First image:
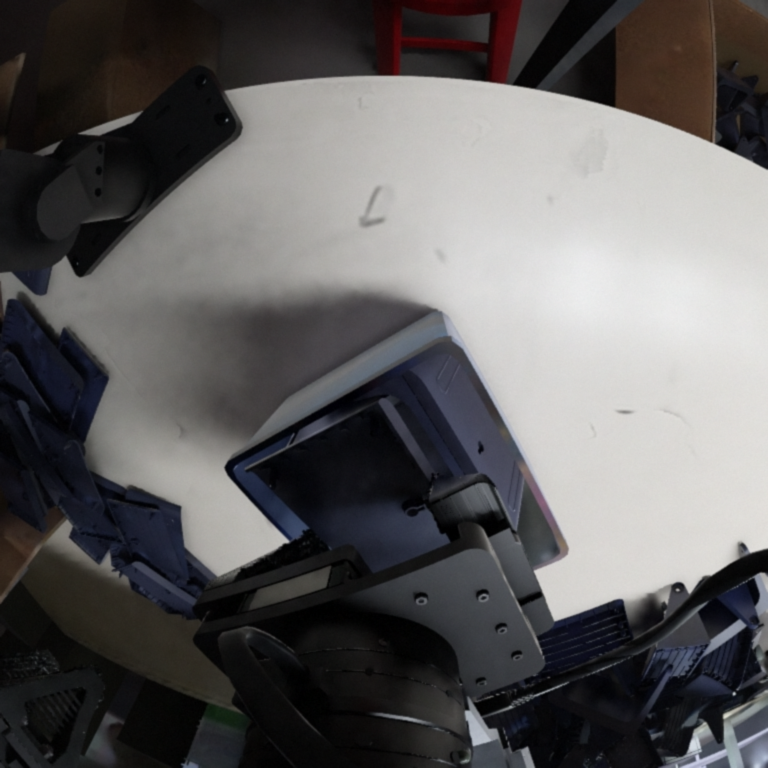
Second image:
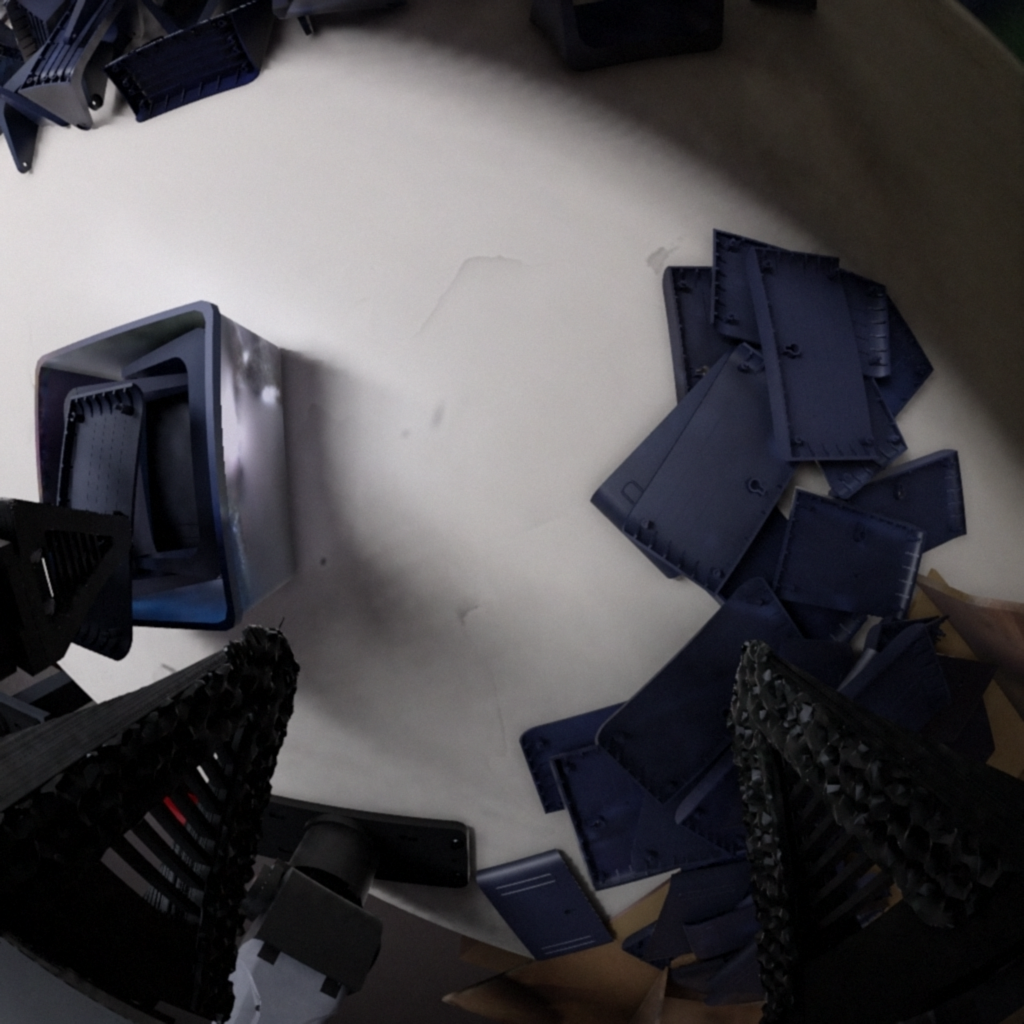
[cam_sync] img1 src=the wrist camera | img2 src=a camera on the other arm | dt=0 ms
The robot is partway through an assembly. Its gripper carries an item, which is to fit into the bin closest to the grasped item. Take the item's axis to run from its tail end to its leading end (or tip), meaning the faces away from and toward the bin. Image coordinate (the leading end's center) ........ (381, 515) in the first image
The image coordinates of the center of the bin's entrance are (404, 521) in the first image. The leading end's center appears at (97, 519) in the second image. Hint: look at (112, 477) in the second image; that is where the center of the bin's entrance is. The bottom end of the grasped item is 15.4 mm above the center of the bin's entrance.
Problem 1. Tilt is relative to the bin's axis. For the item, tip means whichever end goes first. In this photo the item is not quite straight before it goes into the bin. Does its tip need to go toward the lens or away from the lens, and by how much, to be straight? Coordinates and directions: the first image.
Away from the lens, 2°
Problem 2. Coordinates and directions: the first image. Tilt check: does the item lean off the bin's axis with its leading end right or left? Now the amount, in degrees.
left, 13°
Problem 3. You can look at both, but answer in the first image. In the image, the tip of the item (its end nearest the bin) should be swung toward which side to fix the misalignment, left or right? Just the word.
right
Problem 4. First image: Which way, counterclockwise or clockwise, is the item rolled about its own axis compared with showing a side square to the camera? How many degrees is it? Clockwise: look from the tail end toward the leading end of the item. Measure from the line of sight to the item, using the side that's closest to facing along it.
counterclockwise, 22°
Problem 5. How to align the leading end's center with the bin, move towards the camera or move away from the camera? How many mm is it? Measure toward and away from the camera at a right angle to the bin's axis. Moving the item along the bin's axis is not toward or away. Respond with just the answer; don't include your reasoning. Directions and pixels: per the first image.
away, 17.3 mm
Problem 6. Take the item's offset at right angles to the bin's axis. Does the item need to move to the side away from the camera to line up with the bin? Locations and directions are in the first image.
Yes
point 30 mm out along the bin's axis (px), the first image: (400, 559)
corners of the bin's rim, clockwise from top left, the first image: (228, 467), (450, 346), (564, 553), (376, 613)
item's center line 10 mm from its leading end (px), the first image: (383, 529)
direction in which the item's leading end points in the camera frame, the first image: [-0.11, -0.47, 0.87]
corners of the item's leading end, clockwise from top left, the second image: (78, 413), (147, 401), (134, 645), (67, 621)
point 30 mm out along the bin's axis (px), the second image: (75, 480)
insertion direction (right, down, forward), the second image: [0.02, -0.10, 0.99]
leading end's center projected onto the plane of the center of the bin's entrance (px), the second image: (116, 516)
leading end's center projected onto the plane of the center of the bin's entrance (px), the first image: (384, 496)
